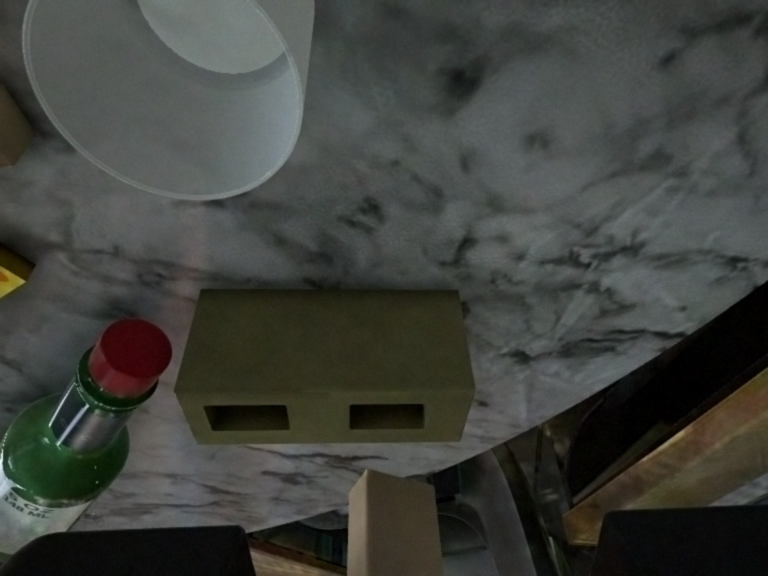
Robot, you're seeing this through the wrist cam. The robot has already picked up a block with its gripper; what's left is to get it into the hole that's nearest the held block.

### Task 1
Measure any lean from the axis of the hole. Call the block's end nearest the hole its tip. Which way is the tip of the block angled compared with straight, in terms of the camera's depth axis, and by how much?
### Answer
Away from the camera, 9.7°
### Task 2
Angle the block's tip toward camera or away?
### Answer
toward
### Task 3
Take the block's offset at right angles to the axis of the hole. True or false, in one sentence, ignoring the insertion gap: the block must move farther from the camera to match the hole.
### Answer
False, it must not move farther from the camera.
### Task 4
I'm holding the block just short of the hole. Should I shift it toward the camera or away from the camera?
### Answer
I should shift it toward the camera.
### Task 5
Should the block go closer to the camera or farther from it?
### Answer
Closer
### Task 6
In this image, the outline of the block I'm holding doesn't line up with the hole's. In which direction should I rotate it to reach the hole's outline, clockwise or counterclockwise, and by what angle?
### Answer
Counterclockwise, 22.6°.
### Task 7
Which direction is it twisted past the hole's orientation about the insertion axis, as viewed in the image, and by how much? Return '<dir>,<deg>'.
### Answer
clockwise,22.6
